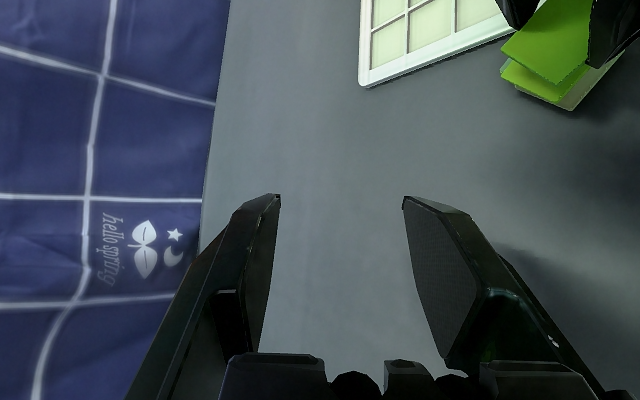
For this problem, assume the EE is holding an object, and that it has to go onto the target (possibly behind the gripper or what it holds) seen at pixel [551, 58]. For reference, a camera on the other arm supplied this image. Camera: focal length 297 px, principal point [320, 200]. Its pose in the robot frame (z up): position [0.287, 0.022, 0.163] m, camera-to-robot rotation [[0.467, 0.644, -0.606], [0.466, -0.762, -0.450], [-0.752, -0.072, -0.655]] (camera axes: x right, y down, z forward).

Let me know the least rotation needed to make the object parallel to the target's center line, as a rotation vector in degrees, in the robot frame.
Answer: [5, -4, 0]
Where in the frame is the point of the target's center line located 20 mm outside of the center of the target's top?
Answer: [537, 36]
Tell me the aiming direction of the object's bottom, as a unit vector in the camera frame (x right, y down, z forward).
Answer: [0.68, 0.09, 0.73]
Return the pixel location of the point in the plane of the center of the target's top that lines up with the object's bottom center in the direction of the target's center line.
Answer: [568, 52]
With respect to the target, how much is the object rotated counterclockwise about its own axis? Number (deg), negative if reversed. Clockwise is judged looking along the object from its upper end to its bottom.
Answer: -7
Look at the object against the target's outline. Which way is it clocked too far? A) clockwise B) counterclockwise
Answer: A
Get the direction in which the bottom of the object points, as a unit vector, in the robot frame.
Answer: [-0.07, -0.08, -0.99]
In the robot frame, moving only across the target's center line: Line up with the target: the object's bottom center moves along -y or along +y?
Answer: -y
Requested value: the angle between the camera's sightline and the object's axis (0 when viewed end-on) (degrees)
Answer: 28°
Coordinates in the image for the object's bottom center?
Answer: [560, 37]
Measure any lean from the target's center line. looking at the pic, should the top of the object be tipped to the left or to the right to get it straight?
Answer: left
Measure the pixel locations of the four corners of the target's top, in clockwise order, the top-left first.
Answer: [547, 14], [617, 34], [555, 103], [499, 76]
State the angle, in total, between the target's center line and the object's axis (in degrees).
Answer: 6°
